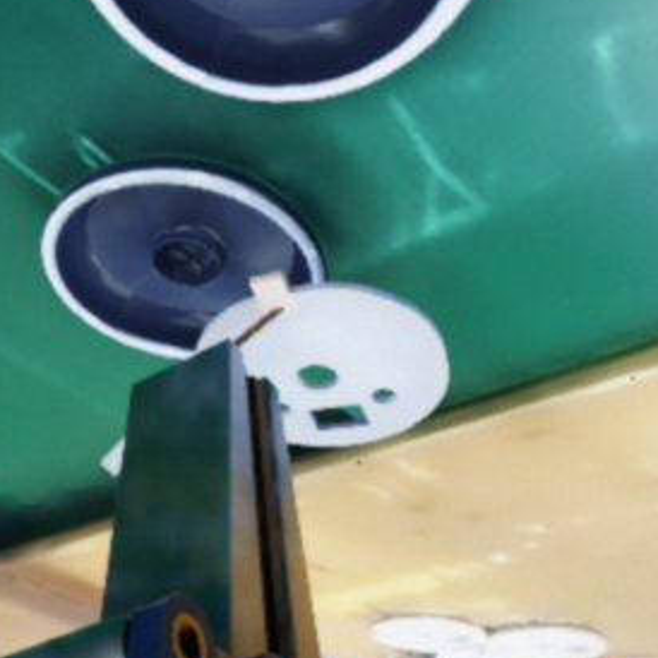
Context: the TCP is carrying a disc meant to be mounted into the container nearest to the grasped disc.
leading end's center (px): [312, 366]
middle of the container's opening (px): [183, 278]
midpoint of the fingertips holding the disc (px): [205, 399]
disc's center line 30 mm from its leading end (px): [303, 496]
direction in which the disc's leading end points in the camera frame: [0.11, -0.76, 0.64]
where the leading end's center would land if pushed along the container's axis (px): [317, 285]
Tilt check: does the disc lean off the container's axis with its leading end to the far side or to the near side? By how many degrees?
far side, 1.4°
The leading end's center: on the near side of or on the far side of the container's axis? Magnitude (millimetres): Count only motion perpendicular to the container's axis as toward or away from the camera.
near side, 4.0 mm
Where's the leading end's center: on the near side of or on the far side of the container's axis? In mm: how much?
near side, 4.0 mm
